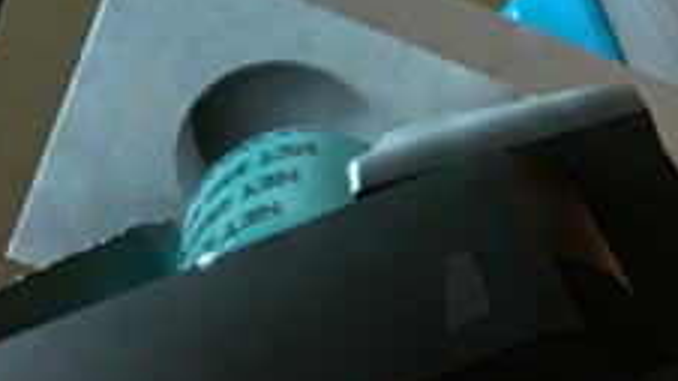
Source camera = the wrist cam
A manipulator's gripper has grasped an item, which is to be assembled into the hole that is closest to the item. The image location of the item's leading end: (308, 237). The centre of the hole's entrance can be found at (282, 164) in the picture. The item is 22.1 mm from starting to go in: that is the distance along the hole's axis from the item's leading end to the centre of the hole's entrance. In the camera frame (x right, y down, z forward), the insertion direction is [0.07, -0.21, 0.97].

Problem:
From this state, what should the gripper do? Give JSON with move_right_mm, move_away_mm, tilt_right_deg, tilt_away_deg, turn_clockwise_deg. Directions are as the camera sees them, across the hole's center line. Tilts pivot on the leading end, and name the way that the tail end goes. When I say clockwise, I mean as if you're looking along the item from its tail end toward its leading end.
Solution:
{"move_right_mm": -5.4, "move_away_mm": 0.2, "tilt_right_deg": -3, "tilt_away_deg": 1, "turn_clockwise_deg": 0}
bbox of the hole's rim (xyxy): [175, 61, 390, 263]
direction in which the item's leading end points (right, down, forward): [0.02, -0.21, 0.98]
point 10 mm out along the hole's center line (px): (276, 192)
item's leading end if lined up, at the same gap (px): (269, 231)
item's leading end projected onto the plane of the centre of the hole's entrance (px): (316, 169)
